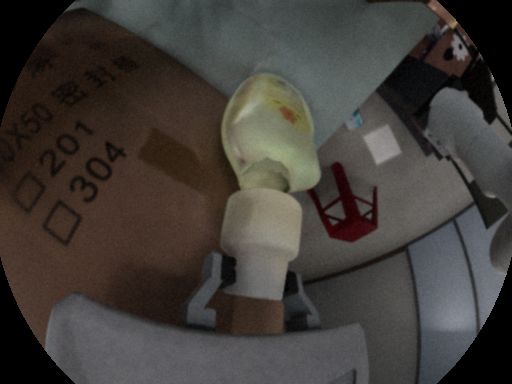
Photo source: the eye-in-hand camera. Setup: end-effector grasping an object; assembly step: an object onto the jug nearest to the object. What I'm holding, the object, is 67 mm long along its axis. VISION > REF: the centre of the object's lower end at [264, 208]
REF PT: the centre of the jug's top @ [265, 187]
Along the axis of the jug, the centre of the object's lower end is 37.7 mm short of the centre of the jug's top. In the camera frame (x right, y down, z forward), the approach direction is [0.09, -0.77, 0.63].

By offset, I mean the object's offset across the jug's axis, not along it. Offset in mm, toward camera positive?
18.8 mm

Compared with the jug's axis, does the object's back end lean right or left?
left

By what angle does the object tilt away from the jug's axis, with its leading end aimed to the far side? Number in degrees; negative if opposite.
-5.9

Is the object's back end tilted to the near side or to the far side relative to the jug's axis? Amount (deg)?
5.9 degrees to the far side

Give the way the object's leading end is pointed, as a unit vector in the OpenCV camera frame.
[0.14, -0.83, 0.55]

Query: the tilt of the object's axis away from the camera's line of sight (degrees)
61.6

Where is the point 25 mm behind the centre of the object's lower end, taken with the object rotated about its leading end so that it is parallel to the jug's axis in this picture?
[262, 237]

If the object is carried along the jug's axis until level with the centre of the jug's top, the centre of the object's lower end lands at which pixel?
[267, 173]
